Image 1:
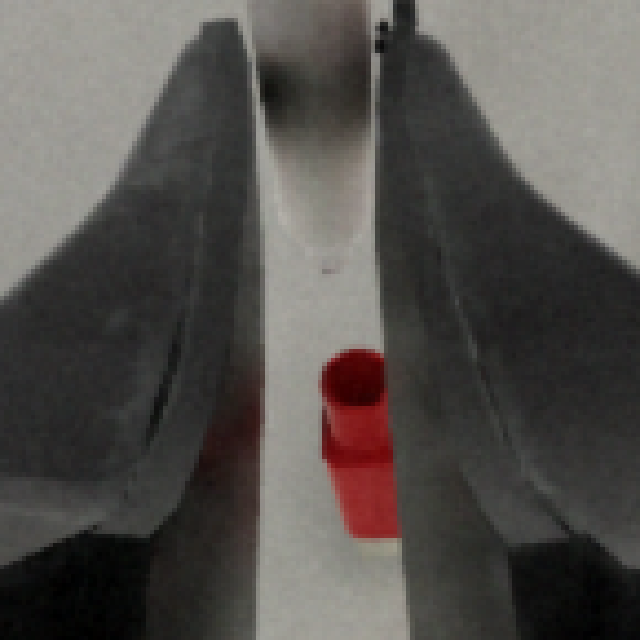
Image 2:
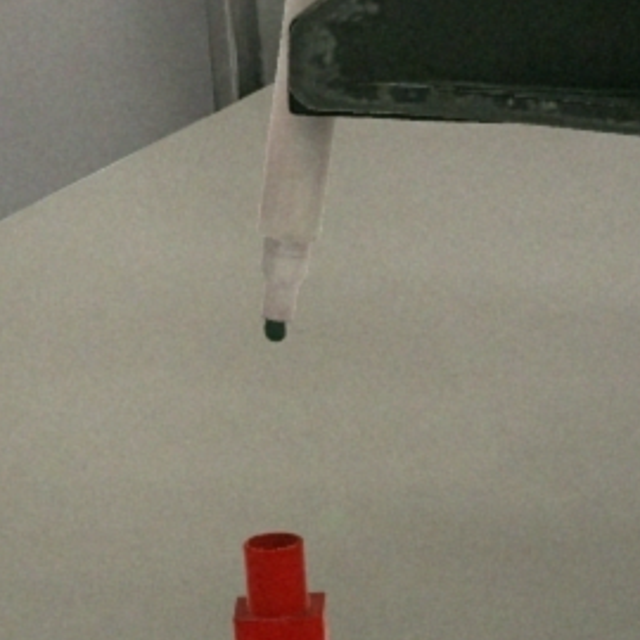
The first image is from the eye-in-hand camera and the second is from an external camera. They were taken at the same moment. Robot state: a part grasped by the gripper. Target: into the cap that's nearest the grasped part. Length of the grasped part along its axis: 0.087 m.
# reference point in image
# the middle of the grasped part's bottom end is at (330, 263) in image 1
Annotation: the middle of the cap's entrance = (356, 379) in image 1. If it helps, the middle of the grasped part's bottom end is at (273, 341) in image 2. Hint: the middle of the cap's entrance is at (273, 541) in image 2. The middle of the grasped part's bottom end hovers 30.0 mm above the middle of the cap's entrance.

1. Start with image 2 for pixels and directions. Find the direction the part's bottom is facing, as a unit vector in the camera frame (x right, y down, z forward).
[-0.13, 0.98, 0.17]

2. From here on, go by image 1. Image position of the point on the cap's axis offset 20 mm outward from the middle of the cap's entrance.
(335, 292)

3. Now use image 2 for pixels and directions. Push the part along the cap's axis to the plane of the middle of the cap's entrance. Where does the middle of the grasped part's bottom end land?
(290, 538)

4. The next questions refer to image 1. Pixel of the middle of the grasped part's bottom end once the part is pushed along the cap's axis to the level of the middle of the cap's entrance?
(362, 397)

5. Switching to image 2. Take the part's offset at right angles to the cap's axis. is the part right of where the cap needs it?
yes

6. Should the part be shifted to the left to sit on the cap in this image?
Yes

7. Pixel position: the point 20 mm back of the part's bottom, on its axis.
(291, 206)

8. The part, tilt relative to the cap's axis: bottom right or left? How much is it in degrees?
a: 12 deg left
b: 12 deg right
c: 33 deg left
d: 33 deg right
a

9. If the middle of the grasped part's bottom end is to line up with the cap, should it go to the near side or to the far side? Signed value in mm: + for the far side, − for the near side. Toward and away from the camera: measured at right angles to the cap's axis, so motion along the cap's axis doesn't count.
-1

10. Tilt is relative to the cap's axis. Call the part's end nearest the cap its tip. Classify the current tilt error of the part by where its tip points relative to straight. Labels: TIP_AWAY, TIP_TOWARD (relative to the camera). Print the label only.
TIP_TOWARD

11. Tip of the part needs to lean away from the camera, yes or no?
Yes
